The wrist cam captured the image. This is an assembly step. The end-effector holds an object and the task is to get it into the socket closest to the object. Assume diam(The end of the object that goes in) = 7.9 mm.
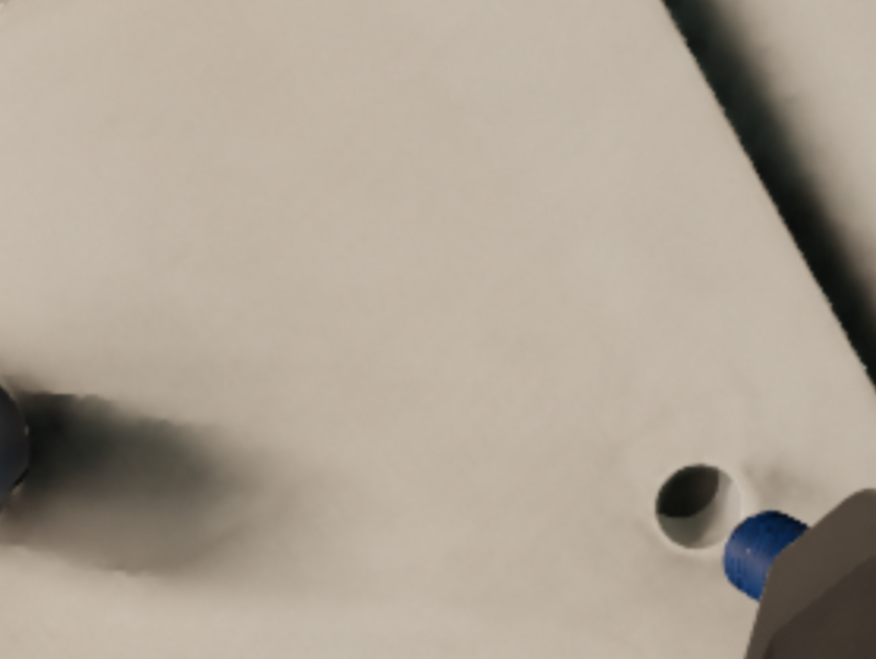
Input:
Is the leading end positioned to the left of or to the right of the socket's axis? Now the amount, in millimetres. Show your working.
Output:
Leading end at [763, 552], socket at [699, 507]
Gap along the axis ≈ 33.4 mm
Pushed straight in, it lands at [702, 473]
Its miss has a component of 3.3 px to the right
Scale that way ≈ 9.5 px/mm
Offset = 3.3 / 9.5 = 0.3 mm
=> 0.3 mm right

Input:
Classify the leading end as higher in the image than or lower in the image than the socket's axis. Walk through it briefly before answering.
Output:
Leading end at [763, 552], socket at [699, 507]
Gap along the axis ≈ 33.4 mm
Pushed straight in, it lands at [702, 473]
Its miss has a component of 33.8 px toward the top of the picture
Scale that way ≈ 9.34 px/mm
Offset = 33.8 / 9.34 = 3.6 mm
=> higher
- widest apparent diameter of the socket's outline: 86 px
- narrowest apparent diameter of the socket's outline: 81 px
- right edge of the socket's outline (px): [741, 504]
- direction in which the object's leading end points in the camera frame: [-0.45, -0.20, 0.87]
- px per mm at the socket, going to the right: 9.5
